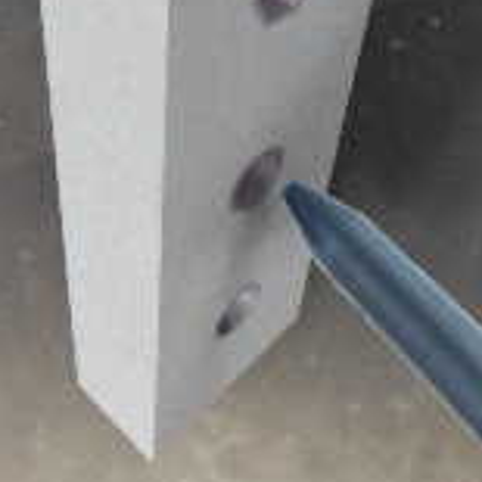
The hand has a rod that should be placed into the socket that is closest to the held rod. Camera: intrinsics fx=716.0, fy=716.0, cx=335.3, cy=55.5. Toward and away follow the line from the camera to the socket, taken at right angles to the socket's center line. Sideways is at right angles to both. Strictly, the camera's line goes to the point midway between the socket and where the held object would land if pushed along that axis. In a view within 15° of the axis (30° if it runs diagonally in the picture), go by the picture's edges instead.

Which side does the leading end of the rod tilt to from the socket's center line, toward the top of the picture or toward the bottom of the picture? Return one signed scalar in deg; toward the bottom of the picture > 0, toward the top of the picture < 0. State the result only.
-7
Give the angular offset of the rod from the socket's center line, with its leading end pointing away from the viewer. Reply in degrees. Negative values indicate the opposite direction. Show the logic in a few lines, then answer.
If it were straight, the rod would be seen about 69° from end-on
It's seen about 54° from end-on
Its back end leans 69 - 54 = 15° toward the viewer, so its leading end points away from the viewer
Answer: 15
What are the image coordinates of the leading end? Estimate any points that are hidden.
[291, 189]
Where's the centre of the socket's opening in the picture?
[257, 180]
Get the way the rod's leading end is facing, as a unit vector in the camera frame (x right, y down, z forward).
[-0.61, -0.46, 0.64]
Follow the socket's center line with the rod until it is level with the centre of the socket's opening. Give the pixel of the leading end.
[263, 168]
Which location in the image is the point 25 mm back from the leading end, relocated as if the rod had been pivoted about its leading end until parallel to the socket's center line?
[373, 250]
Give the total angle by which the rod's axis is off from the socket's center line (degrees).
16 degrees
